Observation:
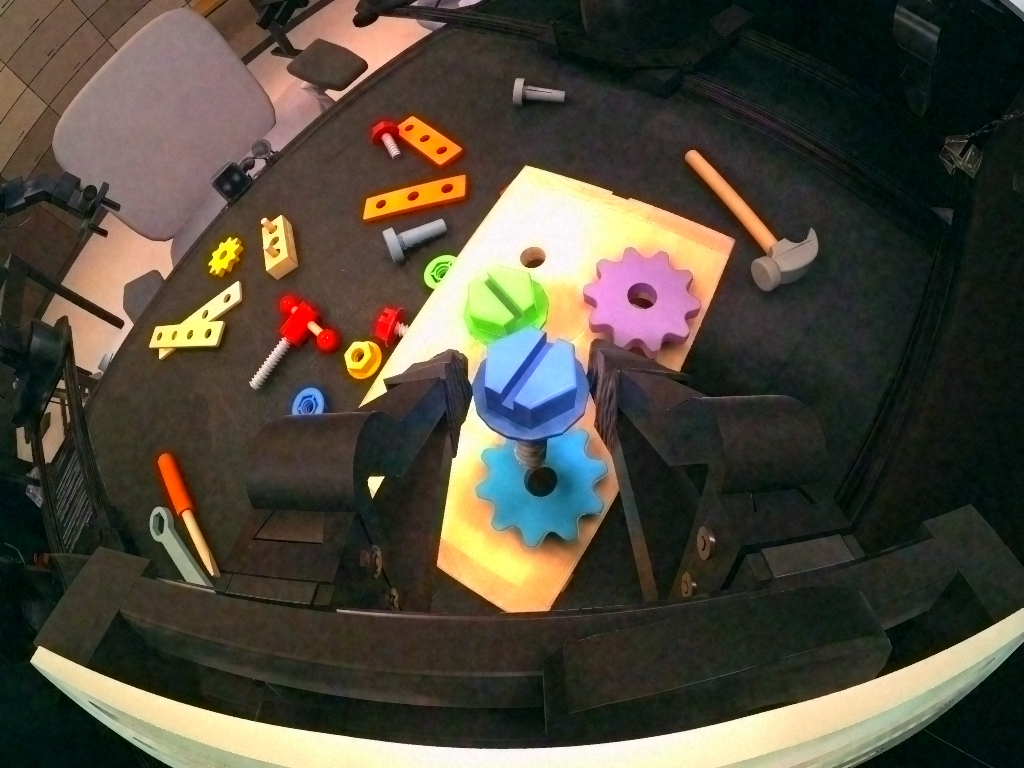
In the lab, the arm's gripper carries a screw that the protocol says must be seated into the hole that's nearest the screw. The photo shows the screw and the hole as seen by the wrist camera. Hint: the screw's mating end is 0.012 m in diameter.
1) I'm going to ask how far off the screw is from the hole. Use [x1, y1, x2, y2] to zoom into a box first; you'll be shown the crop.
[440, 370, 600, 530]
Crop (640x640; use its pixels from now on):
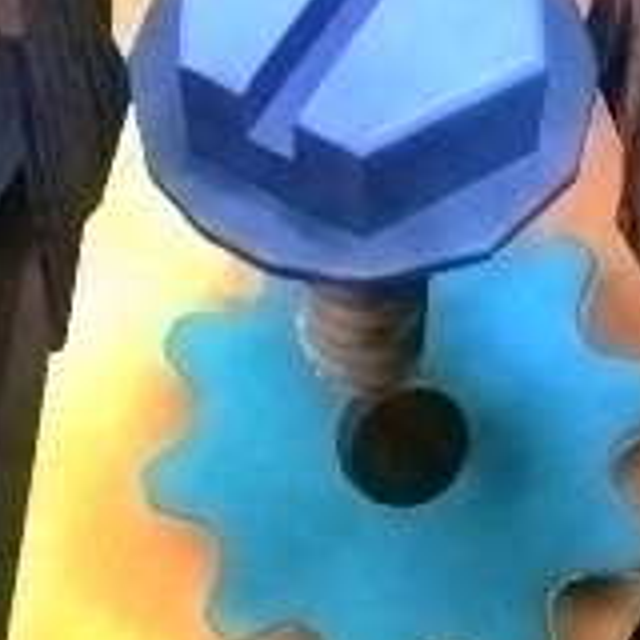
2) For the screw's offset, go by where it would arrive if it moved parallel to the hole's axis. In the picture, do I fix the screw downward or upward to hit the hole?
Fix it downward in the picture.
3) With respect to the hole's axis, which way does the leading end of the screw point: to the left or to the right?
left
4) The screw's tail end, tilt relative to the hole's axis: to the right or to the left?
right
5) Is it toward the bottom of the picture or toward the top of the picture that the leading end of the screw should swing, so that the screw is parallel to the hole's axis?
up
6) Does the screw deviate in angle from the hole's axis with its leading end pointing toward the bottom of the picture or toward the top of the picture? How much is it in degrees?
down, 15°
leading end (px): (366, 348)
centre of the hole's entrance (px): (402, 441)
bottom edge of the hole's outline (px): (403, 507)
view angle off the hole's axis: 10°
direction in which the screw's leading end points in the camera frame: [0.03, 0.55, 0.83]
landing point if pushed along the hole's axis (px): (384, 365)
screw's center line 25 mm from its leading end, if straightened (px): (318, 301)
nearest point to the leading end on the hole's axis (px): (385, 428)
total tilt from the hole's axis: 18°
